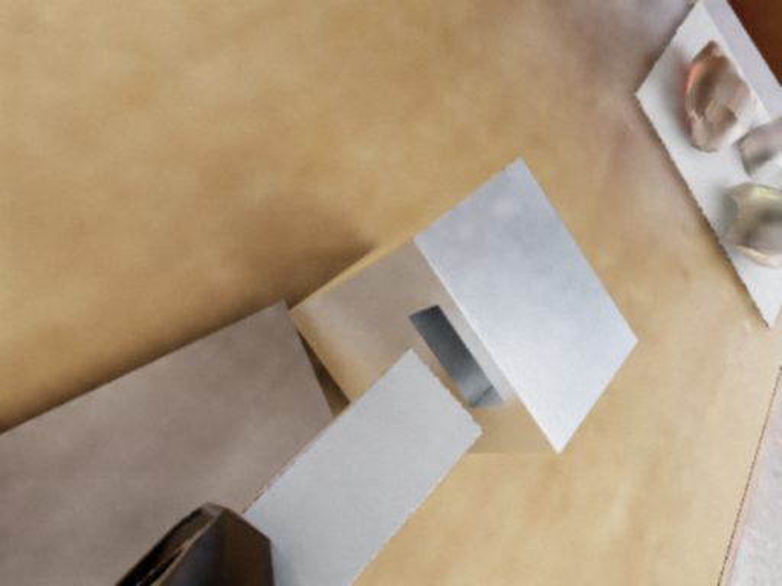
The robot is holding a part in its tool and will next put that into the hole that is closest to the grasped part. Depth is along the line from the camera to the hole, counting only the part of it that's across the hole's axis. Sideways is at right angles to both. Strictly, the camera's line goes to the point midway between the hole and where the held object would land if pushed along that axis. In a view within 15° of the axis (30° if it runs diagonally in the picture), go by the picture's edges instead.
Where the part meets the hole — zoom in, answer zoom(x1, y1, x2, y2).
zoom(150, 130, 600, 580)
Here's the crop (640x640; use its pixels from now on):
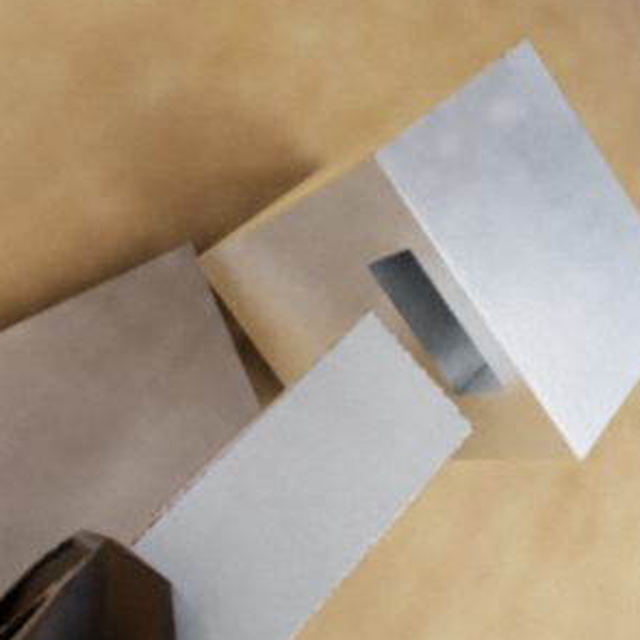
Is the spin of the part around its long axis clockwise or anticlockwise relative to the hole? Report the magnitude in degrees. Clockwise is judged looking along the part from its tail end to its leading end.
13 degrees anticlockwise
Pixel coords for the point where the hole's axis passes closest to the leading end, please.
(412, 347)
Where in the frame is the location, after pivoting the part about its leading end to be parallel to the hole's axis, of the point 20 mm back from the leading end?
(312, 476)
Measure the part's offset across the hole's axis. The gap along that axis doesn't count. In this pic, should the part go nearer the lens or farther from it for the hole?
Nearer
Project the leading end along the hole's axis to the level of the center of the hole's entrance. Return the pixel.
(433, 349)
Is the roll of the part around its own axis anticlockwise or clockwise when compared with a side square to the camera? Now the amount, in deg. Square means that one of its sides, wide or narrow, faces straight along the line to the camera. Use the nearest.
7 degrees clockwise
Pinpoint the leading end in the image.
(412, 371)
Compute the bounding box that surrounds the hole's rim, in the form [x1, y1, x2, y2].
[366, 248, 506, 396]
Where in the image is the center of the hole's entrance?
(434, 326)
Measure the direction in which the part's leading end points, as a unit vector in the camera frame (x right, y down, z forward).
[0.68, -0.59, 0.43]
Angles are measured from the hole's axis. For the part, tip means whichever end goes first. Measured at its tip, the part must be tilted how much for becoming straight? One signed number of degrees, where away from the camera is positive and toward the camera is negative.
+9°
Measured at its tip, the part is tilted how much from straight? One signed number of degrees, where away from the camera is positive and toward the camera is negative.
-9°
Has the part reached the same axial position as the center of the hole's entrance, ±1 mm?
No
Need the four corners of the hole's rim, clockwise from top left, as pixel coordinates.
(366, 265), (409, 248), (506, 390), (456, 396)
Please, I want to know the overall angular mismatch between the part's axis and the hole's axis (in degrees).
9
